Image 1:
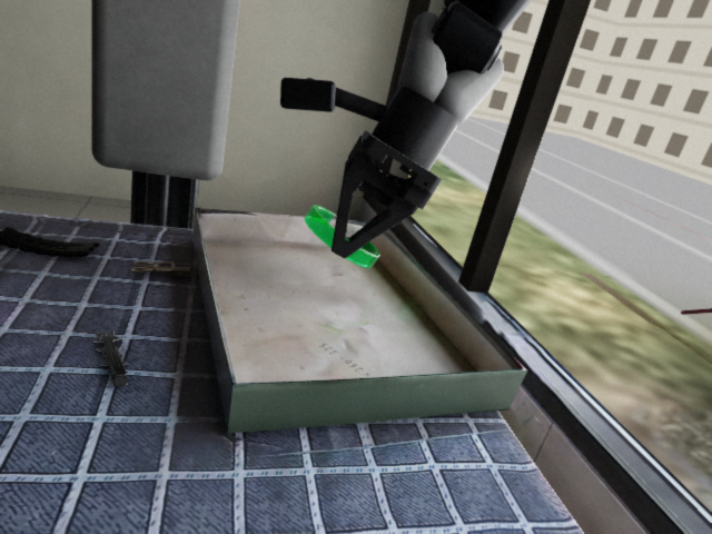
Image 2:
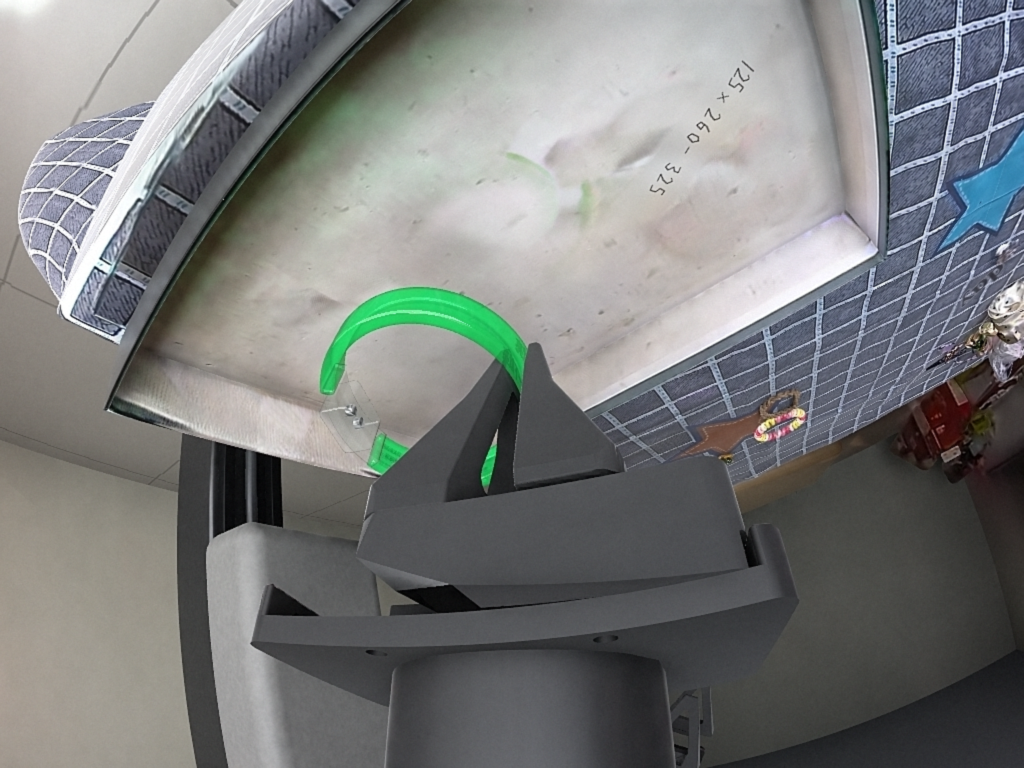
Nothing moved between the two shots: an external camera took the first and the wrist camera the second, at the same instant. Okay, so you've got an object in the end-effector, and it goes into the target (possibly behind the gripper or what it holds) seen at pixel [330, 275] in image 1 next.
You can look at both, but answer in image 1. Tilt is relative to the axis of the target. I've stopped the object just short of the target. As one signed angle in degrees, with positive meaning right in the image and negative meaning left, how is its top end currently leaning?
25°
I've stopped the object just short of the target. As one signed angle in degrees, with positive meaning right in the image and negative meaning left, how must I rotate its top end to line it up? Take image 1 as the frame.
-25°
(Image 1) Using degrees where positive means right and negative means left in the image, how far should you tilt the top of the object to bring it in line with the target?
-25°
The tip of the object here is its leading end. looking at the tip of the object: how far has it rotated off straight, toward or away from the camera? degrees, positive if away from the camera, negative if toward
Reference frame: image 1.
-7°
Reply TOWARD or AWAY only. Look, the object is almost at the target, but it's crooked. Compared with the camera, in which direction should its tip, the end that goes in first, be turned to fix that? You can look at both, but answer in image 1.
AWAY
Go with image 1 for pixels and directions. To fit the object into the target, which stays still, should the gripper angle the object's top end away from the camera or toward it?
Angle the top end 7 degrees toward the camera.
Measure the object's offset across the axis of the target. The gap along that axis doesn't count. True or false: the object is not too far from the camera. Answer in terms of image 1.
False
